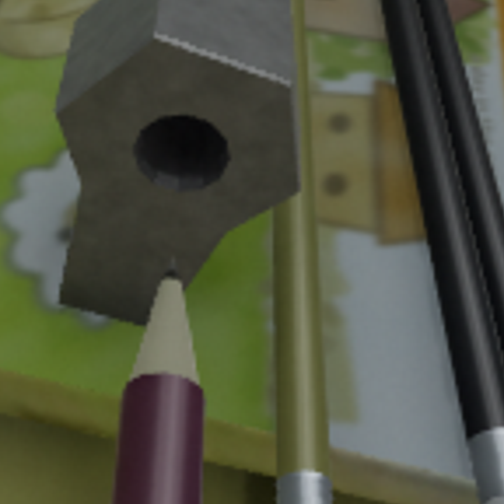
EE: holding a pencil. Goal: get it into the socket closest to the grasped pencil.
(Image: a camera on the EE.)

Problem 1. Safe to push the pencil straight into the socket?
Not yet. Move the pencil 4 mm farther from the camera. Then guide it straight in.
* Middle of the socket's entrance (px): (181, 154)
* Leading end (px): (173, 254)
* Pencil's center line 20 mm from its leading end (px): (161, 425)
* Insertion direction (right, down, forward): [0.07, -0.82, 0.57]
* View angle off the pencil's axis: 47 degrees
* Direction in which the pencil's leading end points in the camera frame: [0.05, -0.83, 0.56]
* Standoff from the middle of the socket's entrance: 20 mm
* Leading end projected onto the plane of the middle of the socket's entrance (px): (185, 129)
